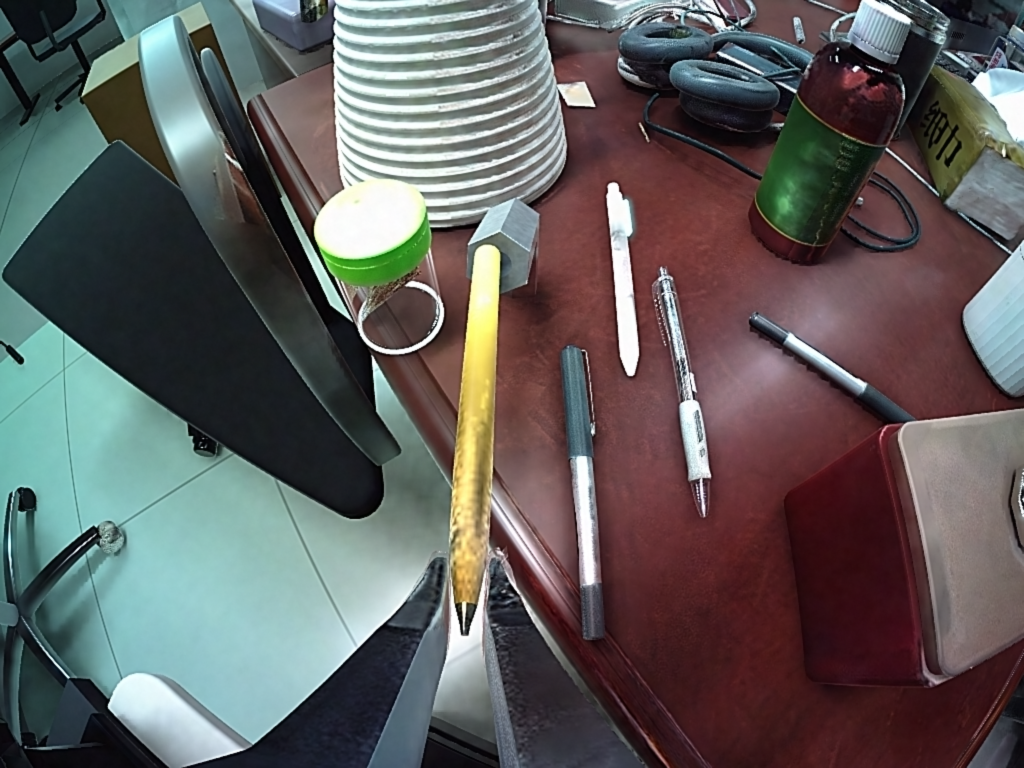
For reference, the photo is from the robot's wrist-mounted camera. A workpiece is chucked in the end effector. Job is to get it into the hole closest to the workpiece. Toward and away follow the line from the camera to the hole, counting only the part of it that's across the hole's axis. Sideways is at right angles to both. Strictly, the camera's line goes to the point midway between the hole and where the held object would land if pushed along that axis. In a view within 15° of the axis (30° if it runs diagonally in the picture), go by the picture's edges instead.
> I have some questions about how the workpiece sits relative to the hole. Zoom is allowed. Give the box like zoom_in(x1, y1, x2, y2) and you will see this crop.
zoom_in(450, 220, 570, 340)
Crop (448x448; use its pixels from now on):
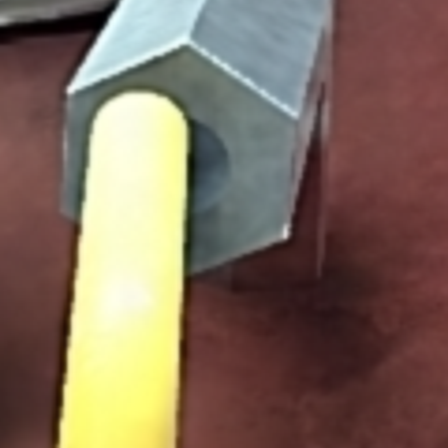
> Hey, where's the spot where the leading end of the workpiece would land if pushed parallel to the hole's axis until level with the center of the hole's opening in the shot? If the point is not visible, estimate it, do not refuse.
(145, 123)
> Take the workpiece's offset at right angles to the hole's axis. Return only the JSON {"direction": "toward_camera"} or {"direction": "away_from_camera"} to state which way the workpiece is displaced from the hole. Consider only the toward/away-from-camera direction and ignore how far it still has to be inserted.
{"direction": "toward_camera"}
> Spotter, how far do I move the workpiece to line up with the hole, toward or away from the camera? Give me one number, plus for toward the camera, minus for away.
-3.0 mm
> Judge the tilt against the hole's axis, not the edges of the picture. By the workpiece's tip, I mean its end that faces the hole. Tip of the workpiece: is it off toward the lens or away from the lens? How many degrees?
Toward the lens, 9°
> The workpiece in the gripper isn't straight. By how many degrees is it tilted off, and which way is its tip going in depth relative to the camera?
9°, tip toward the camera
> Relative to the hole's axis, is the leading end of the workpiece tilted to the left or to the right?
left
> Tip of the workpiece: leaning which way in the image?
Left
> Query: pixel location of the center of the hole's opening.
(177, 166)
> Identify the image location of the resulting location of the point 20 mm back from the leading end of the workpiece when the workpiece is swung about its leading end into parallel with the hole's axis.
(104, 210)
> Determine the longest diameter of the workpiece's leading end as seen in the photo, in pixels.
94
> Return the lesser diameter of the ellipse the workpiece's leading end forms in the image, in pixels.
78
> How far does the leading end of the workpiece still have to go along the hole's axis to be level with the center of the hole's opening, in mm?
2.9 mm
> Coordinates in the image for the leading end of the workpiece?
(140, 133)
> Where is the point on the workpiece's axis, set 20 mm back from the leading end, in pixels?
(131, 252)
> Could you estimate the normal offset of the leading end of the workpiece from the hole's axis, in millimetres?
5.6
